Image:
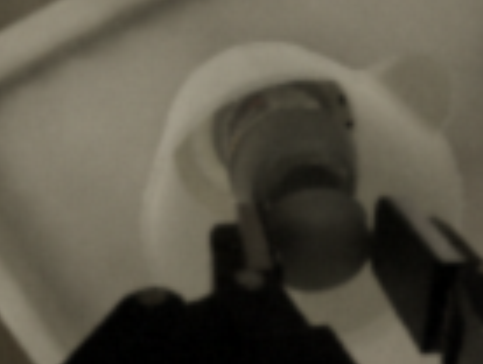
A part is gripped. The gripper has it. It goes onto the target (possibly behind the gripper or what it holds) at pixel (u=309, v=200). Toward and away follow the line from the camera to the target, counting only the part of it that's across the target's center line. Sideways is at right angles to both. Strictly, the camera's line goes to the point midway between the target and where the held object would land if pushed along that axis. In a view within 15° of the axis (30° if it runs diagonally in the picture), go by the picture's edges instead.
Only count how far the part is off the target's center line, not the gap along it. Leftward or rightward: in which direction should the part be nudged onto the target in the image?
Rightward
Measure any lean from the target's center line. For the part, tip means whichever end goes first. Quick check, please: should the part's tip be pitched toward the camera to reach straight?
No
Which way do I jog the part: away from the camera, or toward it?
toward
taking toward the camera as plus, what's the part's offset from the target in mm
-5 mm
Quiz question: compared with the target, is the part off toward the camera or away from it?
Away from it
